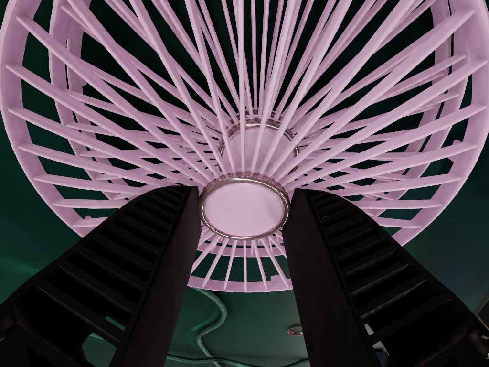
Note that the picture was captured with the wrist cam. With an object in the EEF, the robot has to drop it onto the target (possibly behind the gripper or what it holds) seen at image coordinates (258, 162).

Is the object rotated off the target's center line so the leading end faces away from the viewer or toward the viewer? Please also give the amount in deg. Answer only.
Toward, 1°
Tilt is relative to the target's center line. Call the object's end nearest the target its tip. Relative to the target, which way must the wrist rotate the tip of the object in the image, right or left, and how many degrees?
Left, 2 degrees
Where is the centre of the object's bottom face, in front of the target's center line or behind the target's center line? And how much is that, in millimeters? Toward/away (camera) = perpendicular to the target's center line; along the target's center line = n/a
Behind, 8.6 mm
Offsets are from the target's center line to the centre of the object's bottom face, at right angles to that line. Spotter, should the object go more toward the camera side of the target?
Yes
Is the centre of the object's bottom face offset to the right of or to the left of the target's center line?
Left
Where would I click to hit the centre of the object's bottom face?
(244, 190)
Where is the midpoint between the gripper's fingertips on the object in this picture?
(244, 205)
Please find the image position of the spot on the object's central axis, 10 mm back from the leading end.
(244, 209)
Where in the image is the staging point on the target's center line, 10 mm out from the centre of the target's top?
(260, 178)
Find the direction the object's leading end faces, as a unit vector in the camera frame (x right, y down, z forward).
[0.01, -0.64, 0.76]
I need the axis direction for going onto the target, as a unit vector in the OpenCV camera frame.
[-0.01, -0.63, 0.78]
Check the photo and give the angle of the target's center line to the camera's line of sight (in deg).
33°
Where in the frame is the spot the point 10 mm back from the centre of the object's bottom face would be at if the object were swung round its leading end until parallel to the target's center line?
(244, 209)
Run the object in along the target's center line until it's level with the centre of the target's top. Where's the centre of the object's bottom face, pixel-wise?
(244, 181)
